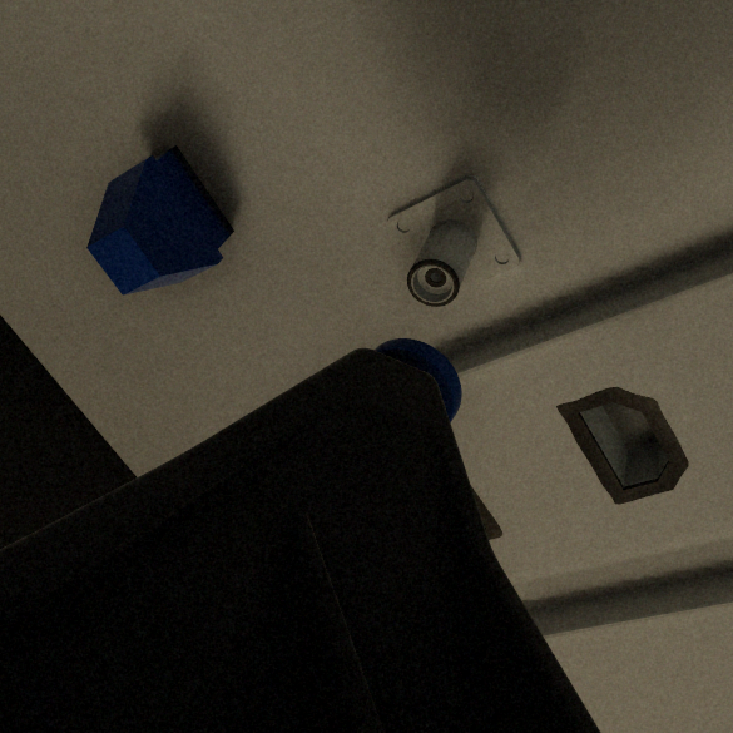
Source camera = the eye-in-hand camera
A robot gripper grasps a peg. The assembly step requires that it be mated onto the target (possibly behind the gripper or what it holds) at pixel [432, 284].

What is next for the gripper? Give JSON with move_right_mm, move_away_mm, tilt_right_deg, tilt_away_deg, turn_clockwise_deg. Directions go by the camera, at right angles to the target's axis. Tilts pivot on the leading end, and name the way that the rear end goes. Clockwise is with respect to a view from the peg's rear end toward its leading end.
{"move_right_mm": -3.5, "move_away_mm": -2.7, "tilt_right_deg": 10, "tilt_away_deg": 3, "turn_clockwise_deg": 0}
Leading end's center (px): (413, 384)
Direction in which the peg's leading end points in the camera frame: [0.43, -0.45, 0.78]

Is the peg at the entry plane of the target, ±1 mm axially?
No
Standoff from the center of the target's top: 22 mm
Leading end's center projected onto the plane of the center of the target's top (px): (446, 306)
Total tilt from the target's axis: 10°
